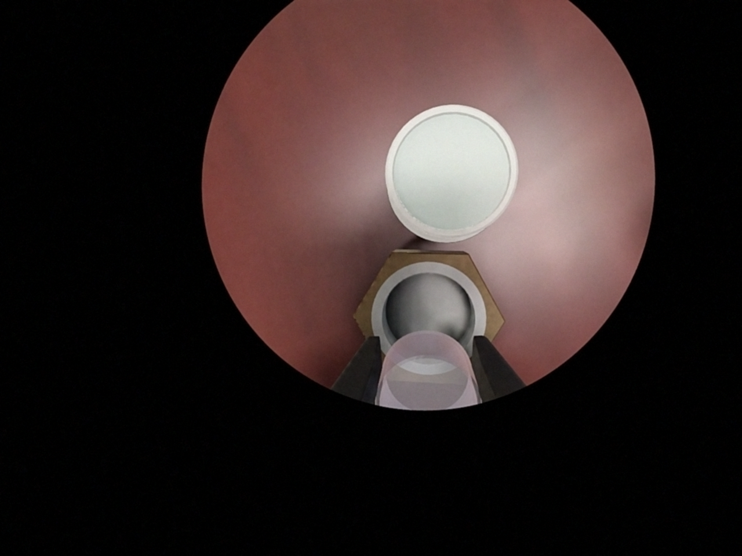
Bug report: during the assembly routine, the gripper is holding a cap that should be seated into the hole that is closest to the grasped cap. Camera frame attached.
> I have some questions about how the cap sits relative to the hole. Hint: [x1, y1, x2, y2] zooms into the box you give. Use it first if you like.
[310, 220, 590, 500]
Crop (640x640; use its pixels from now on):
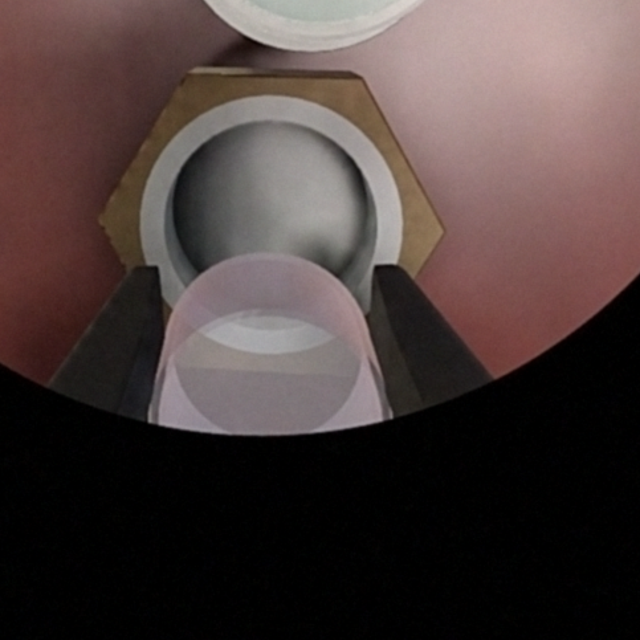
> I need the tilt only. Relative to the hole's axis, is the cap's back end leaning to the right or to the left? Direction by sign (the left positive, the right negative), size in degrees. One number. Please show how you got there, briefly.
Leading end at [266, 351]
20 mm back along its center line: [269, 411]
If it were straight, that would be at [266, 400]
The difference has a component of 2.3 px to the right
At about 9.45 px/mm, that's 2.3 / 9.45 = 0.2 mm
Its back end leans asin(0.2 / 20) = 1° that way, so its leading end points to the left
Final answer: -1
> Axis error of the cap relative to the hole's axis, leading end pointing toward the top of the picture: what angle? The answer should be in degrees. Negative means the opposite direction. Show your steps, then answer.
Leading end at [266, 351]
20 mm back along its center line: [269, 411]
If it were straight, that would be at [266, 400]
The difference has a component of 10.7 px toward the bottom of the picture
At about 9.18 px/mm, that's 10.7 / 9.18 = 1.2 mm
Its back end leans asin(1.2 / 20) = 3° that way, so its leading end points toward the top of the picture
Final answer: 3
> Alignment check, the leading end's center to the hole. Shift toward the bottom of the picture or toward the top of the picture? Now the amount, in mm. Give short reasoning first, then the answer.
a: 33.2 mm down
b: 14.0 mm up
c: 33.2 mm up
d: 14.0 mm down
Leading end at [266, 351], hole at [269, 225]
Gap along the axis ≈ 9.4 mm
Pushed straight in, it lands at [266, 332]
Its miss has a component of 106.6 px toward the bottom of the picture
Scale that way ≈ 7.59 px/mm
Offset = 106.6 / 7.59 = 14.0 mm
Final answer: b
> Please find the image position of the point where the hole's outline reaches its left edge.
[163, 224]
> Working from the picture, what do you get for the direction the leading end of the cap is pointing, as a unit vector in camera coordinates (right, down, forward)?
[0.09, -0.14, 0.99]
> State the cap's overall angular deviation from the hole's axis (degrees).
3°
